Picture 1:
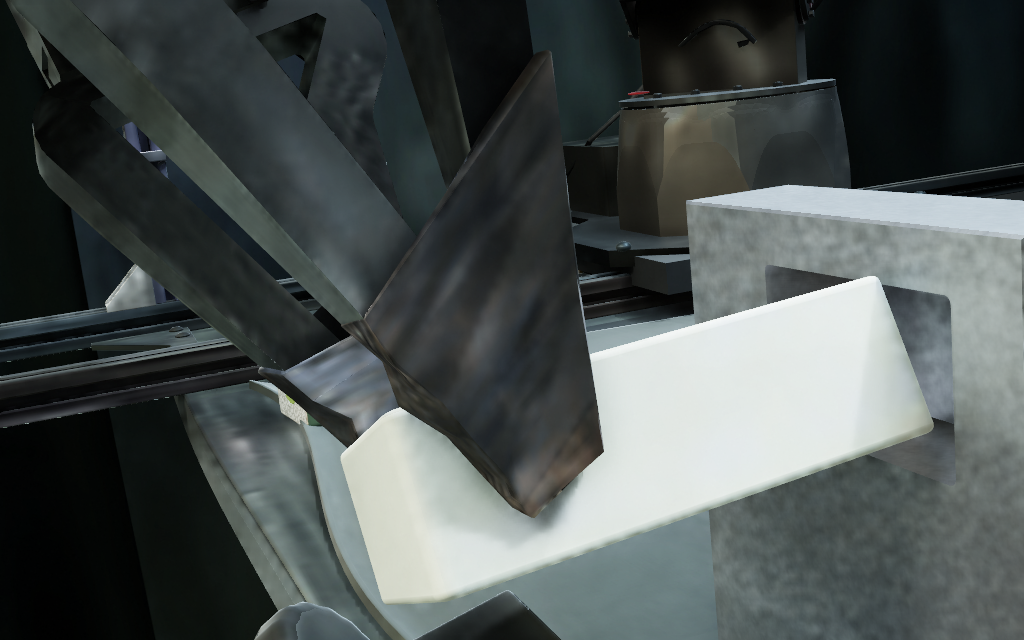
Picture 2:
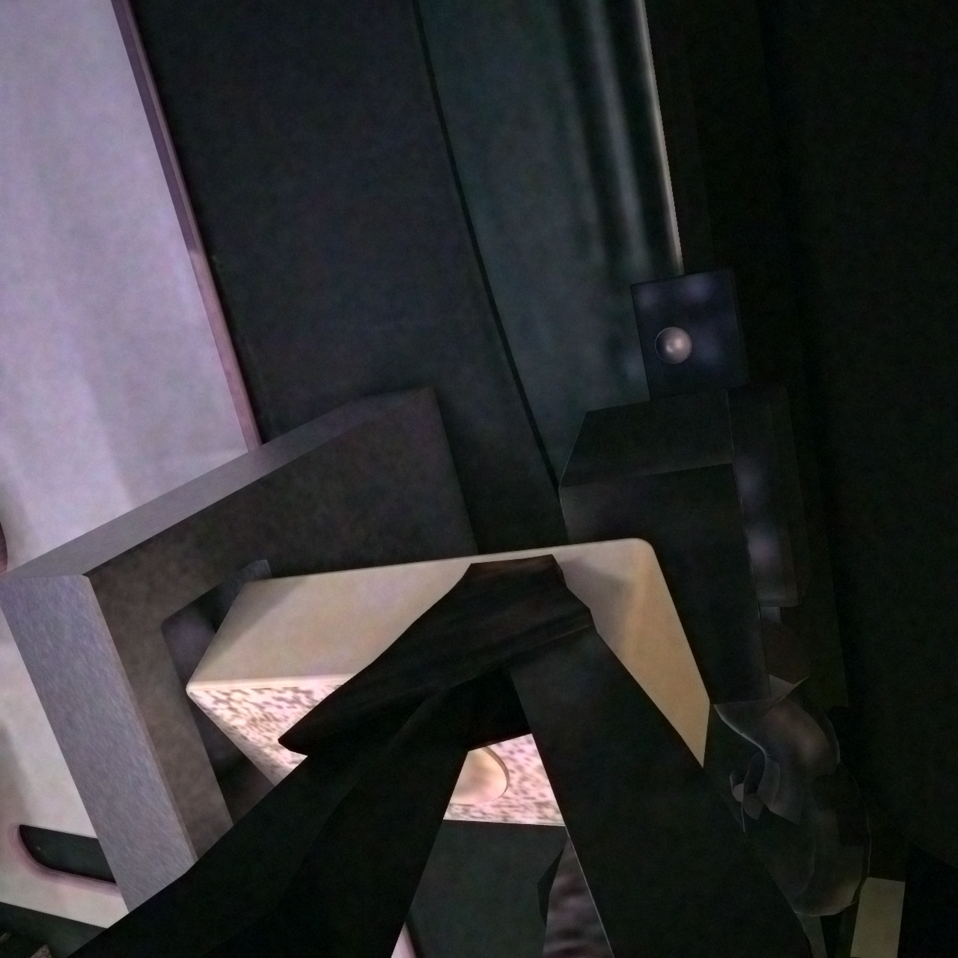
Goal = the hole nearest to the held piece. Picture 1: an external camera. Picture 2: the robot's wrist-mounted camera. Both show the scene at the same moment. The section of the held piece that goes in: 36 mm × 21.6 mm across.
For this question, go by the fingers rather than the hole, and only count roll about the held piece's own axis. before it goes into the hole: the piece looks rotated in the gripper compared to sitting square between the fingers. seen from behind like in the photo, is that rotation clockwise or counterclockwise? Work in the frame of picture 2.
counterclockwise
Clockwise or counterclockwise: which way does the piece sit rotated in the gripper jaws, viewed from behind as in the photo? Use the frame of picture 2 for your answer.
Counterclockwise
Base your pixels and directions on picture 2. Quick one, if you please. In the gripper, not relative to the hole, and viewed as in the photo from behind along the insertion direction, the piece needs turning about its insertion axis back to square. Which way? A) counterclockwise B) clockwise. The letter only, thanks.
B
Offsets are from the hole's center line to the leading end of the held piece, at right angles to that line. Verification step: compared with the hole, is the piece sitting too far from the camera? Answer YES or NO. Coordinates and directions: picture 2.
YES
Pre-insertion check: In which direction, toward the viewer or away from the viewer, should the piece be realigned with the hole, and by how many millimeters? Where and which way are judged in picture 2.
Toward the viewer, 2.2 mm
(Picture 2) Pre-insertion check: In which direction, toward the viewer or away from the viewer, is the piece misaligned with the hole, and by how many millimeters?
Away from the viewer, 2.2 mm
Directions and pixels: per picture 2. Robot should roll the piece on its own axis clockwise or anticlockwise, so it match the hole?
clockwise
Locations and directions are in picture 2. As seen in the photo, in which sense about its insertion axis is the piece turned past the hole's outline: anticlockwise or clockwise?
anticlockwise
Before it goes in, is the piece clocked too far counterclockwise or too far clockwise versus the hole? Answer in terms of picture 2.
counterclockwise
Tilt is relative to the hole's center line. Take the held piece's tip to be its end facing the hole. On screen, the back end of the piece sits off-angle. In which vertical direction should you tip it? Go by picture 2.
Down
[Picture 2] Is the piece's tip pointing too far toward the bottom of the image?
Yes
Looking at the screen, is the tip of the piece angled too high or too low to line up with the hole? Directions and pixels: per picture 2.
Too low
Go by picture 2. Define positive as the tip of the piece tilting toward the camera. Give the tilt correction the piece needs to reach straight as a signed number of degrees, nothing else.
-2
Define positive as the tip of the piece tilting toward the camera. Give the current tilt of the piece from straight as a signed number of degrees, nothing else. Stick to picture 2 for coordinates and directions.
2
